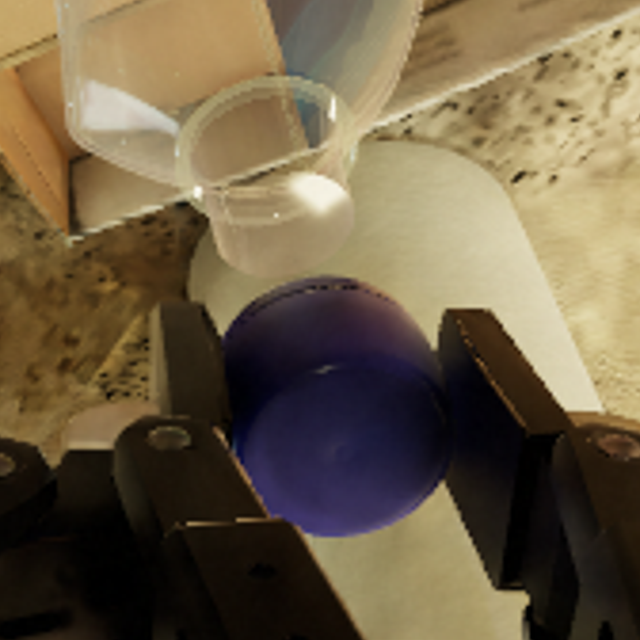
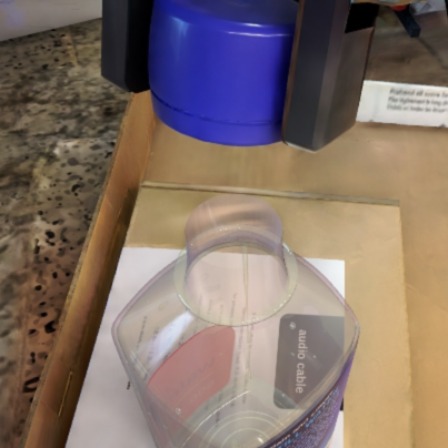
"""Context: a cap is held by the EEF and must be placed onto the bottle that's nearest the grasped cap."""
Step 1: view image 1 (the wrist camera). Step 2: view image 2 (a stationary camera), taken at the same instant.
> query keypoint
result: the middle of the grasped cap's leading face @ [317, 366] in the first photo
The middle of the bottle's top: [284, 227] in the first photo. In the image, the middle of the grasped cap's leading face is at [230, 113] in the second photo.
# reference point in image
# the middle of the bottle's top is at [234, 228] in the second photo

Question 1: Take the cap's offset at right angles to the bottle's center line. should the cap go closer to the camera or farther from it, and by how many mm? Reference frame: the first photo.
farther from the camera, 3.5 mm
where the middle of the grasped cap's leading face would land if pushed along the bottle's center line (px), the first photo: [278, 213]
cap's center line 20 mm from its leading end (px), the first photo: [341, 446]
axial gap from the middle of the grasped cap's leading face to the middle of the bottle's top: 3.28 cm
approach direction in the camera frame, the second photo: [-0.14, 0.60, 0.78]
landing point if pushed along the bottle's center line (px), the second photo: [236, 217]
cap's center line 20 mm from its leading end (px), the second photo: [238, 11]
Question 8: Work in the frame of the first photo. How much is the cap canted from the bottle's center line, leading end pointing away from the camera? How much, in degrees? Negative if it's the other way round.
+19
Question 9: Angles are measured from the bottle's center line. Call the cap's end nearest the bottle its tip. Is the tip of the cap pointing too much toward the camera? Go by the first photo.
No
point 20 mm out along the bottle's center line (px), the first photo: [307, 316]
